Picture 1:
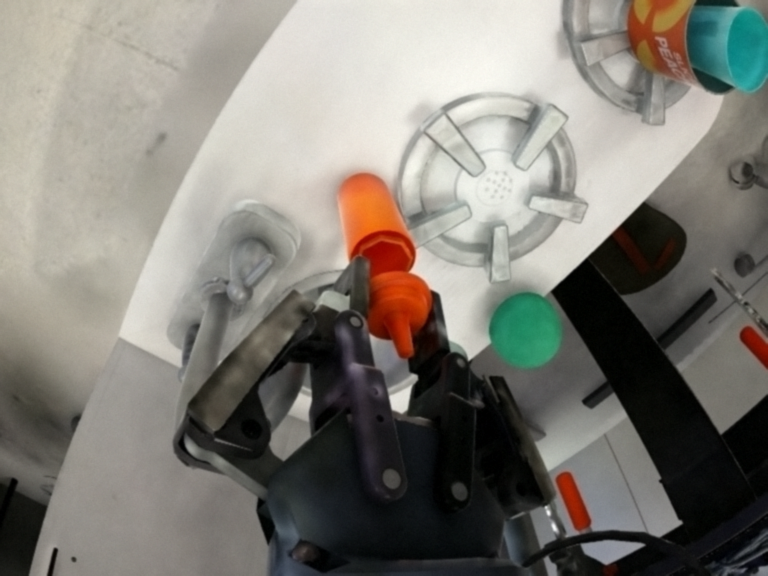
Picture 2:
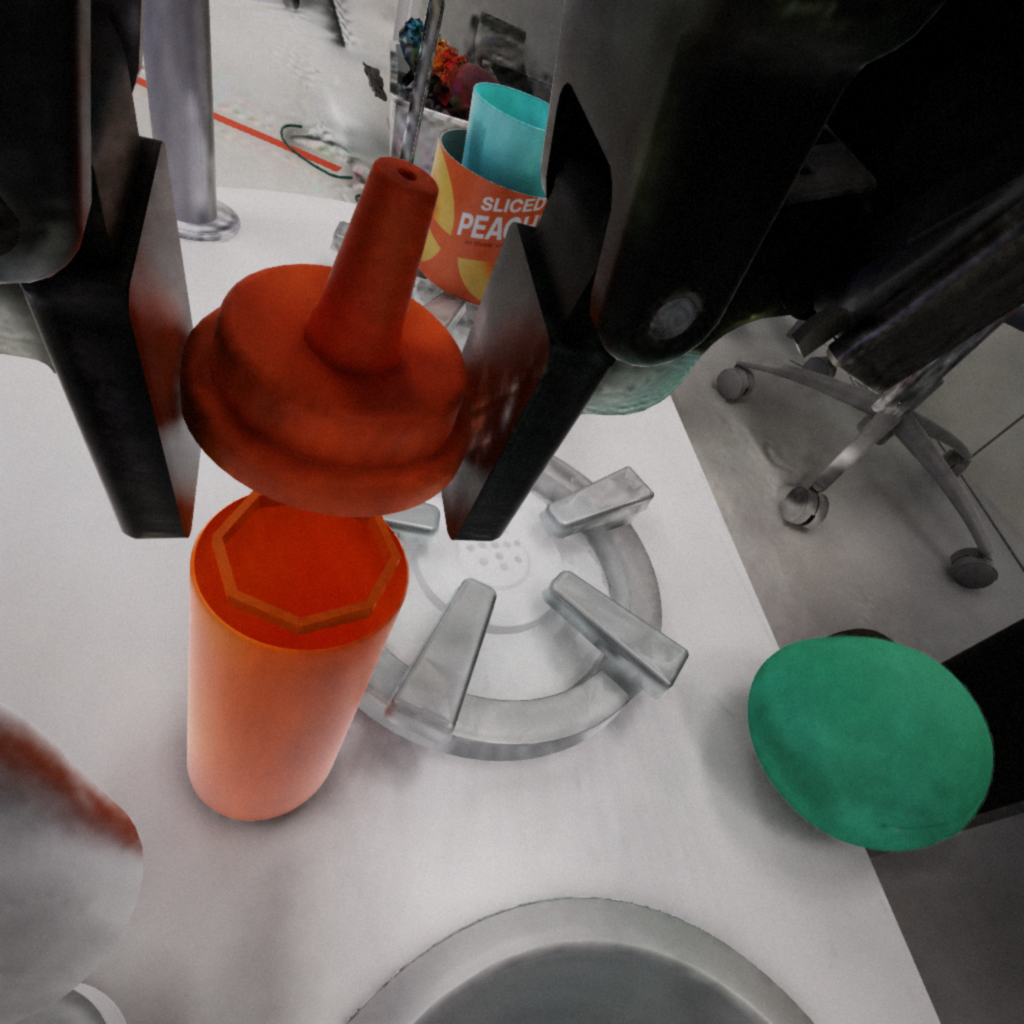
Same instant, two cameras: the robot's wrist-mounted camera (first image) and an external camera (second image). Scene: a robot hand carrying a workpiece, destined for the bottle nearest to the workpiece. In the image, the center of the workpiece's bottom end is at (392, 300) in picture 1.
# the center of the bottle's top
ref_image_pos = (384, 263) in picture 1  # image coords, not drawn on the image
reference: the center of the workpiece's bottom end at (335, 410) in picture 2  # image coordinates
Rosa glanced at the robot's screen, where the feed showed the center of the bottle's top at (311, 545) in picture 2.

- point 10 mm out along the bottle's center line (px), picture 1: (386, 274)
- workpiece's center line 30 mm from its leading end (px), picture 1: (401, 352)
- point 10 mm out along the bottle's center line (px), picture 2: (316, 507)
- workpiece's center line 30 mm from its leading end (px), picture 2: (387, 179)
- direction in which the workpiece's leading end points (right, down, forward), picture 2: [-0.38, 0.58, 0.72]
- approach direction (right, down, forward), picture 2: [-0.32, 0.63, 0.71]
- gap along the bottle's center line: 29.9 mm
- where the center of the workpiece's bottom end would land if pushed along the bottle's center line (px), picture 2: (316, 546)
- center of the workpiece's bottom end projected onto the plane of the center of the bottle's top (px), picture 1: (385, 263)
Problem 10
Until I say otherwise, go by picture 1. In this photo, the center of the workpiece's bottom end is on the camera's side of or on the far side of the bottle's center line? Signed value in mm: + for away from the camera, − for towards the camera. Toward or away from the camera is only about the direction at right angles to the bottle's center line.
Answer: +0.5
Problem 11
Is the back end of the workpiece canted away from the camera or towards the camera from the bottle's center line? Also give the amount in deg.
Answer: away, 4°
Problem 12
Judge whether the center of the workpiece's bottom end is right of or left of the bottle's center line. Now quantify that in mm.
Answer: right, 0.5 mm
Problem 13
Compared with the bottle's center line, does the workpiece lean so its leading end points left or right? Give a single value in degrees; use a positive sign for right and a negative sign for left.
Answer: 0
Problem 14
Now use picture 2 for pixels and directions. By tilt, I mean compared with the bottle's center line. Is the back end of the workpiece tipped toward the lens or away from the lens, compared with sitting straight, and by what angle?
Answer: Toward the lens, 3°
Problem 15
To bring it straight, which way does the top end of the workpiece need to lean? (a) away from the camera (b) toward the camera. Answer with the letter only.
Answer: a
